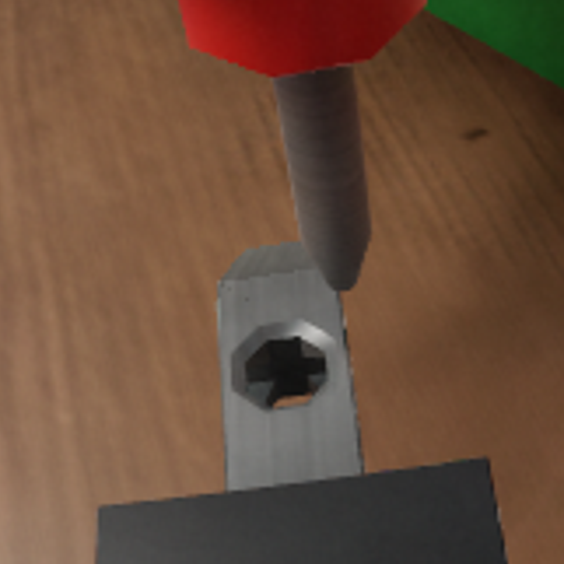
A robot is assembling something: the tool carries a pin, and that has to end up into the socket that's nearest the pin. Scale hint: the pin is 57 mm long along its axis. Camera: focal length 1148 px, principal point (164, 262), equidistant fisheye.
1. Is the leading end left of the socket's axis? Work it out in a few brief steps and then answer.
Leading end at (342, 281), socket at (284, 364)
Gap along the axis ≈ 6.5 mm
Pushed straight in, it lands at (349, 330)
Its miss has a component of 71.0 px right
Scale that way ≈ 11.88 px/mm
Offset = 71.0 / 11.88 = 6.0 mm
Answer: no
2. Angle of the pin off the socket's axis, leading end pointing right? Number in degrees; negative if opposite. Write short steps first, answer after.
Leading end at (342, 281)
20 mm back along its center line: (315, 91)
If it were straight, that would be at (311, 94)
The difference has a component of 5.1 px right
At about 14.69 px/mm, that's 5.1 / 14.69 = 0.3 mm
Its upper end leans asin(0.3 / 20) = 1° that way, so its leading end points left
Answer: -1
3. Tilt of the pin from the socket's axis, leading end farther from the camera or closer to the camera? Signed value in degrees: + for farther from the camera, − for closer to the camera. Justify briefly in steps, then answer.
If it were straight, the pin would be seen about 40° from end-on
It's seen about 41° from end-on
Its upper end leans 41 - 40 = 1° farther from the camera, so its leading end points closer to the camera
Answer: -1
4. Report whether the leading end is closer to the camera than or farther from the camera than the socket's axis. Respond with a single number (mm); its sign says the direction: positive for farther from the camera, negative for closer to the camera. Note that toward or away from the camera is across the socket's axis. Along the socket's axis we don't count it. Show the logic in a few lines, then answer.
Leading end at (342, 281), socket at (284, 364)
Gap along the axis ≈ 6.5 mm
Pushed straight in, it lands at (349, 330)
Its miss has a component of 21.3 px farther from the camera
Scale that way ≈ 9.5 px/mm
Offset = 21.3 / 9.5 = 2.2 mm
Answer: 2.2
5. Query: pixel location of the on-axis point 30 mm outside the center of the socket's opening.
(218, 93)
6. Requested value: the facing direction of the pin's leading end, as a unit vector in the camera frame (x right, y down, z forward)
[0.20, 0.66, 0.73]
